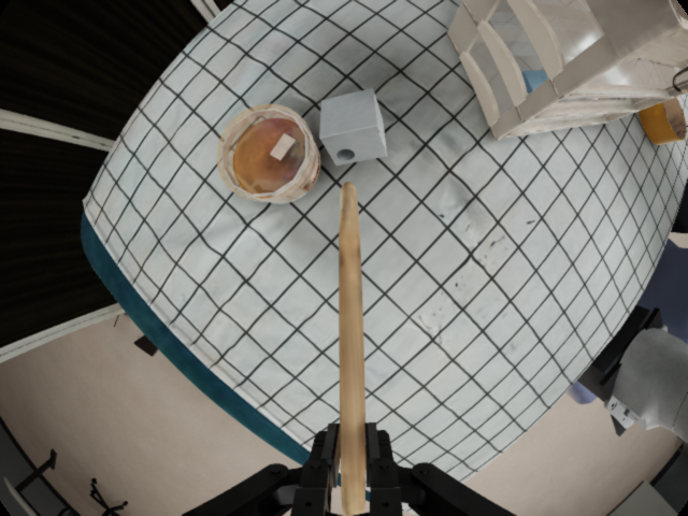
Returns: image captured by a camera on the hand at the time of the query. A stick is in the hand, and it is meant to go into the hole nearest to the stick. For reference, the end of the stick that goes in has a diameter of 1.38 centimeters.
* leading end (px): [348, 183]
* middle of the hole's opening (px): [345, 154]
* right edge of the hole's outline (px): [354, 154]
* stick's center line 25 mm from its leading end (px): [348, 212]
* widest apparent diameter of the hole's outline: 18 px
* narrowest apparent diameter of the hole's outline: 11 px
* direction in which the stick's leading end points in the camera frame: [-0.01, -0.94, 0.35]
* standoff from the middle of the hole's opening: 29.3 mm
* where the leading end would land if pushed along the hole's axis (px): [347, 154]

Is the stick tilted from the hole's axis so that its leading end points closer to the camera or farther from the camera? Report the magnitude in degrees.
2° farther

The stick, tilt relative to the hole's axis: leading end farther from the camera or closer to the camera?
farther

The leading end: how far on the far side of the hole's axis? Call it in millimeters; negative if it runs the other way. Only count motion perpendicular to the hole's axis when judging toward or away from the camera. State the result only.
-0.8
